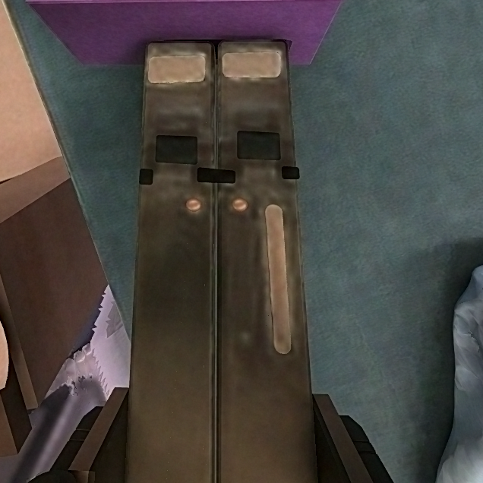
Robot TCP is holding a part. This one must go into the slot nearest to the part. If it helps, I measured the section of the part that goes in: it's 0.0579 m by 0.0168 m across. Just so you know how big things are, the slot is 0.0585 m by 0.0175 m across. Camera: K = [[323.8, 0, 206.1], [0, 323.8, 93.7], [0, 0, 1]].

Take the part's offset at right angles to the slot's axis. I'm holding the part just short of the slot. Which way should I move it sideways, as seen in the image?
Right.
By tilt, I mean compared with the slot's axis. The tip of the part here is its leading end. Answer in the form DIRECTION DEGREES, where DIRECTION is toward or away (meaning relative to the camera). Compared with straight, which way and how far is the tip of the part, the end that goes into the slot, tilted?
toward 8
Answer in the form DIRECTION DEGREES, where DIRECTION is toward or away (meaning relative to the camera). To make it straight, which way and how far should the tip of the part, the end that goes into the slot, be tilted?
away 8
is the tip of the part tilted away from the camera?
no
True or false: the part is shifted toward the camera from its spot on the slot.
True
